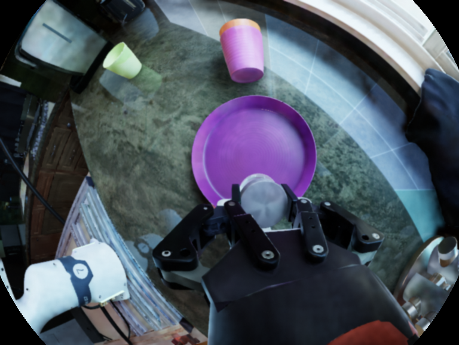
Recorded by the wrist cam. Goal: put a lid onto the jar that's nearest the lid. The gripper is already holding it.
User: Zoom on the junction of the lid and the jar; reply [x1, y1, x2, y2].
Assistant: [210, 150, 310, 250]
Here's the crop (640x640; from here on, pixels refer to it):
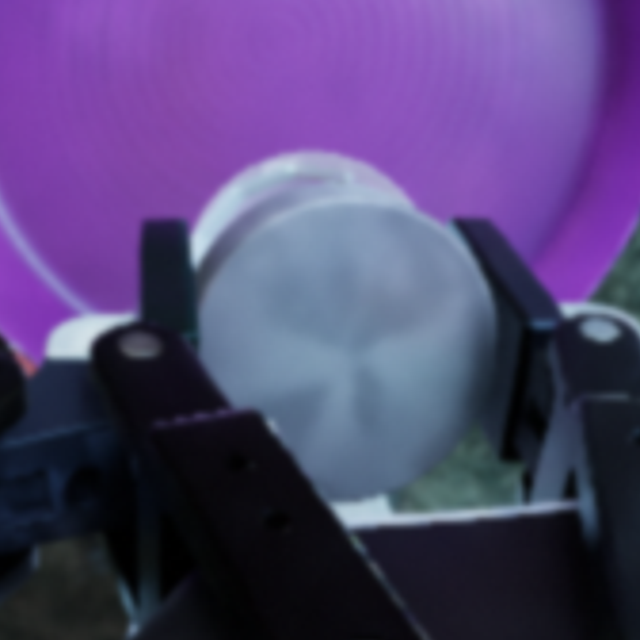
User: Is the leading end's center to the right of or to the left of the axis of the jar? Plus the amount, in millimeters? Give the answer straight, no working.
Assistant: Right, 4.6 mm
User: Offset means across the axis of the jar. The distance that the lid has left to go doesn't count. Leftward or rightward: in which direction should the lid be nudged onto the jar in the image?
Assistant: Leftward
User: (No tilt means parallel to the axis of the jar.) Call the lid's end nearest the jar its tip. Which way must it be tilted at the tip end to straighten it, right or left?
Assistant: right
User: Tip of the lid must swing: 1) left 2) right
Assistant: 2
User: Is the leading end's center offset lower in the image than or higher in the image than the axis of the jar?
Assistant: Lower
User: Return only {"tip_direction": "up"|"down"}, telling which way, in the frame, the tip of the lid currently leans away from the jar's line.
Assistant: {"tip_direction": "up"}
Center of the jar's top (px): (301, 284)
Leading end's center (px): (327, 329)
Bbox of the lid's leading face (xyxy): [181, 183, 467, 466]
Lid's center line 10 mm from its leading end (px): (340, 347)
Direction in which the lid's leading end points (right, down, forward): [0.00, -0.09, 1.00]
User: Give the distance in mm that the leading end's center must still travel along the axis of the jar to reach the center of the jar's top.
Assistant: Can't tell exactly from nearly end-on: probably 0 to 13 mm. A look from the side would settle it.
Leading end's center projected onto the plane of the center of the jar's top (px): (331, 325)
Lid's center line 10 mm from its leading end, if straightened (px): (322, 334)
